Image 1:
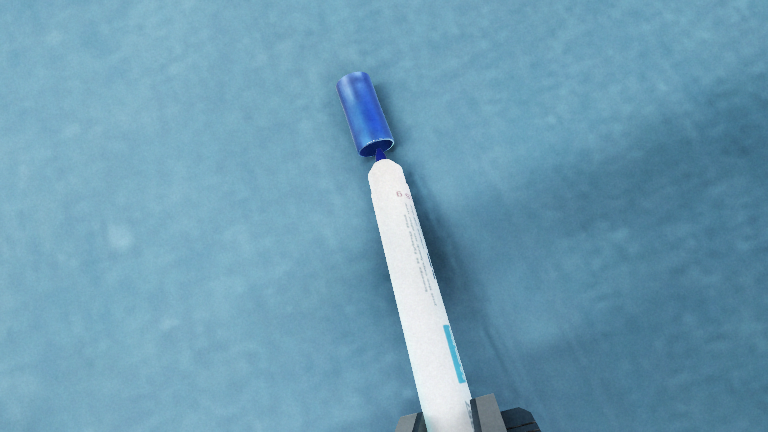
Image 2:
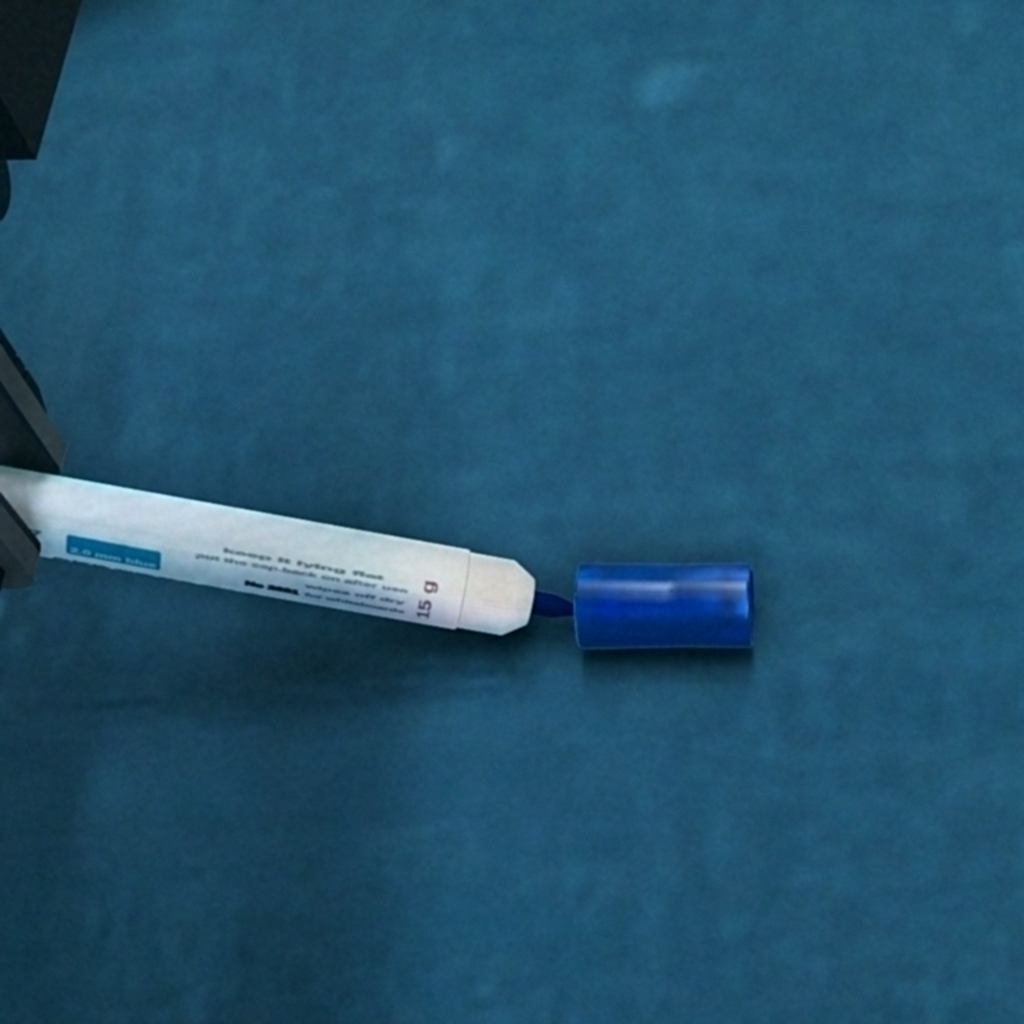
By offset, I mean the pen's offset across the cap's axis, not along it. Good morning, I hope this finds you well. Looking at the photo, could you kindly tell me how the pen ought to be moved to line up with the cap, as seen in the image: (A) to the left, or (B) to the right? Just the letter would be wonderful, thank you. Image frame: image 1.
A
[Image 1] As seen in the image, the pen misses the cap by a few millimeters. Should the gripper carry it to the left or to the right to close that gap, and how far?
To the left, 0.7 mm
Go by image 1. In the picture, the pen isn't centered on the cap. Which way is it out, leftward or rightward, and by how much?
Rightward, 0.7 mm
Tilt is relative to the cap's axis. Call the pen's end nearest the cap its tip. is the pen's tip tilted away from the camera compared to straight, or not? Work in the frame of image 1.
yes
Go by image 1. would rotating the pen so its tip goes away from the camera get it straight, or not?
no
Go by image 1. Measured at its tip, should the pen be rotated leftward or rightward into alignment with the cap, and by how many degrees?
Leftward, 4°
